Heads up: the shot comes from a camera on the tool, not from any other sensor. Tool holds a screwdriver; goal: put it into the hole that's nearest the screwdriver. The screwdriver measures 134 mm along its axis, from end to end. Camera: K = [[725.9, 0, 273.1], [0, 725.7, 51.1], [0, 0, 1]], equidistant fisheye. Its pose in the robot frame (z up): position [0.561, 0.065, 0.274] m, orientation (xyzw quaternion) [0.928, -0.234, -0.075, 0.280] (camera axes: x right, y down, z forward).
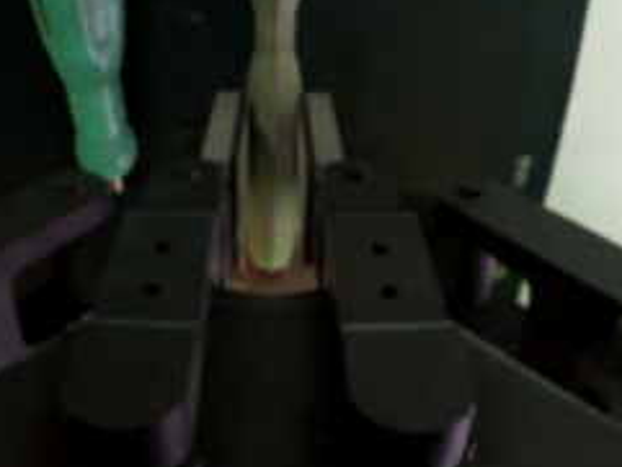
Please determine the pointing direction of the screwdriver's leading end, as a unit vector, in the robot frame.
[-0.48, -0.86, 0.16]
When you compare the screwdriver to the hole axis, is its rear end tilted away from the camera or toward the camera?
away
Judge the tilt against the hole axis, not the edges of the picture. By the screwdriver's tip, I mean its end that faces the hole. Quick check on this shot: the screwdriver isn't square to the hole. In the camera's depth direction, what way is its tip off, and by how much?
Toward the camera, 9°
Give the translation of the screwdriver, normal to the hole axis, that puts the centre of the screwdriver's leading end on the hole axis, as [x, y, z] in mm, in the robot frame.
[-1.4, 0.8, -0.3]
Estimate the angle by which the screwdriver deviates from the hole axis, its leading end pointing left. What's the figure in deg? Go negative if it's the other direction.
1
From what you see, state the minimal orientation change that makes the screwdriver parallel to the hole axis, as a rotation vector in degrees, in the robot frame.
[8, -4, 0]
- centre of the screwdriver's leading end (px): (270, 255)
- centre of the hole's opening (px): (264, 262)
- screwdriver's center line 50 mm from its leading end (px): (272, 72)
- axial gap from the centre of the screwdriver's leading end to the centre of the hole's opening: 3 mm
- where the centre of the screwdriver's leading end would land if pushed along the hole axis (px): (270, 263)
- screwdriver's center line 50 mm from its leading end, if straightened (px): (269, 93)
